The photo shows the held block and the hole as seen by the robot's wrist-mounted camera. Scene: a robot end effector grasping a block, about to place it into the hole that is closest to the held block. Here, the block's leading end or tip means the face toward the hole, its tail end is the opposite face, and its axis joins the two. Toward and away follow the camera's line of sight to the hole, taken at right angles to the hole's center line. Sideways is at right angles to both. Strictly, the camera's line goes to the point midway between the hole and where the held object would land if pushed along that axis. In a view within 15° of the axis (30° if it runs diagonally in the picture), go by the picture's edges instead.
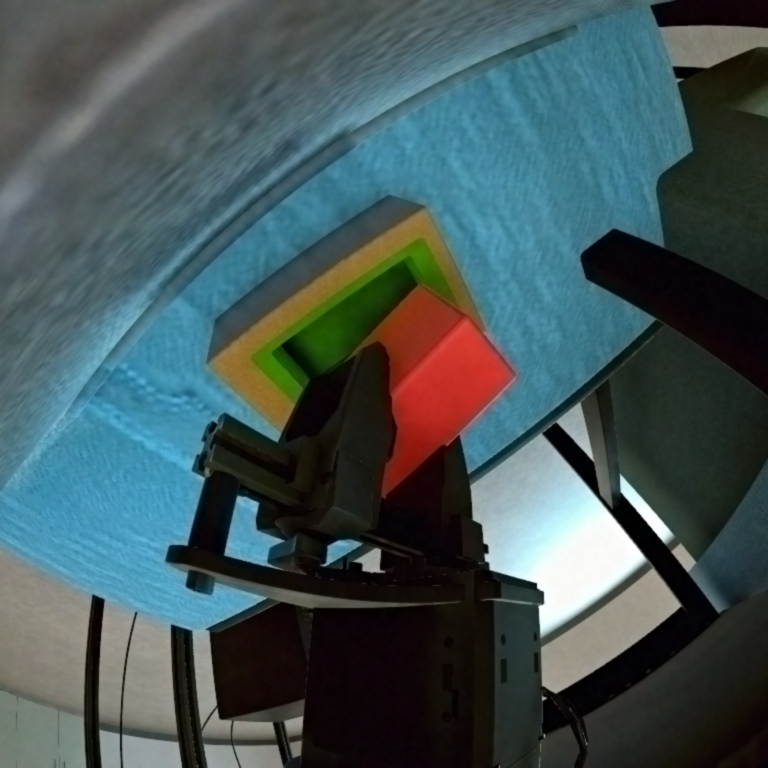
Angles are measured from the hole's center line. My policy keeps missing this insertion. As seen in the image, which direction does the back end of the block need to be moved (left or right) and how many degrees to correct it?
Left, 2 degrees

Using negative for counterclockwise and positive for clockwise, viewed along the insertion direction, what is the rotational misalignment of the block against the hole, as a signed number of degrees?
-12°

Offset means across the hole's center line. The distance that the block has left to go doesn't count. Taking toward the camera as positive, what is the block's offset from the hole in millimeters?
-7.2 mm

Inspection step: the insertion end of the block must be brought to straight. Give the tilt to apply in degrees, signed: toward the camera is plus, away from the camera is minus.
2°
